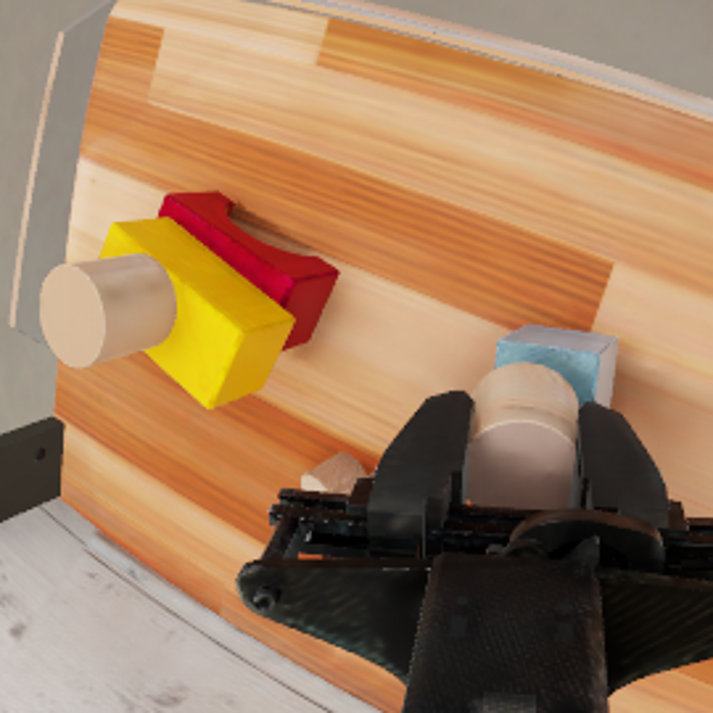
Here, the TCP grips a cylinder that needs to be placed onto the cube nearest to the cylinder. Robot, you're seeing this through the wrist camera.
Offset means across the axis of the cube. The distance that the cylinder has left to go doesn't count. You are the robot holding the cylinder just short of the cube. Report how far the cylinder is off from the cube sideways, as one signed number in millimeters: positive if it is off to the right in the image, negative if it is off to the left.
-2.0 mm

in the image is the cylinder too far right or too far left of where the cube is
too far left

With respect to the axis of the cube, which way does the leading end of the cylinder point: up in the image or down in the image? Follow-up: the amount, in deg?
Up, 12.3°

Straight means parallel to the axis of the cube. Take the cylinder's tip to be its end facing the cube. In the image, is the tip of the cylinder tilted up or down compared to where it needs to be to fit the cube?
up

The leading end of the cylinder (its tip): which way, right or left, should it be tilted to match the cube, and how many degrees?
Right, 15.6°

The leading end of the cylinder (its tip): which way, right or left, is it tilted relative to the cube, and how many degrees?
Left, 15.6°

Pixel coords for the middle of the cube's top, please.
[541, 400]

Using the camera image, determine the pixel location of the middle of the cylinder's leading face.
[523, 411]

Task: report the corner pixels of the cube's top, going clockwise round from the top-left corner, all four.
[495, 338], [600, 354], [587, 461], [487, 442]

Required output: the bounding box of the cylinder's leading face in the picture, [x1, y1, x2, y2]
[468, 361, 579, 458]

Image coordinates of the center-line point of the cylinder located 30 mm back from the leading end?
[520, 474]

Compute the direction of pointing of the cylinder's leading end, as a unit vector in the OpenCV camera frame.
[0.08, -0.39, 0.92]

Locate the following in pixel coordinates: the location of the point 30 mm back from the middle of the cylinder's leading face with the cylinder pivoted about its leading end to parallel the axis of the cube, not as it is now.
[485, 446]

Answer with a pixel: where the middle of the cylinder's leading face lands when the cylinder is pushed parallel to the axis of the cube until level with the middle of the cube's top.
[534, 401]
